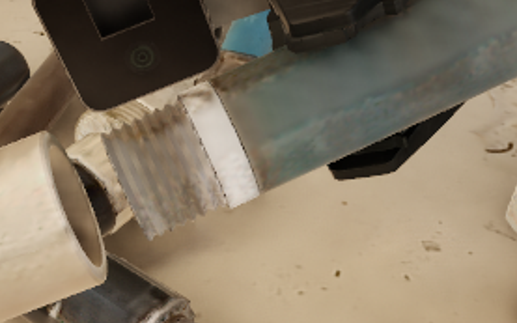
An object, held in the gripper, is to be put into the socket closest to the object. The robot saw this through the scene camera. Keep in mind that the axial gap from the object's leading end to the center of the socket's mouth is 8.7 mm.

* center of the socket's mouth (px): x=76, y=205
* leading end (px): x=124, y=187
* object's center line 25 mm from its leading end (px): x=260, y=125
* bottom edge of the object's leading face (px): x=149, y=241
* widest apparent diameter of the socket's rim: 125 px
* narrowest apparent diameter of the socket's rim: 24 px
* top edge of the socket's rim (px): x=53, y=146
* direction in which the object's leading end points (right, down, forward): [-0.91, 0.41, -0.03]
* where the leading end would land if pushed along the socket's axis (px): x=76, y=206
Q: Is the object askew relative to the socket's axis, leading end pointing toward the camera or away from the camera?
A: toward
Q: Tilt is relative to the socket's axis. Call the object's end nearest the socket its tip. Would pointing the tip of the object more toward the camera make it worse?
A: Yes
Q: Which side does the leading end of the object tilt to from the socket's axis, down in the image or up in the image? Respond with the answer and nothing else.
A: down
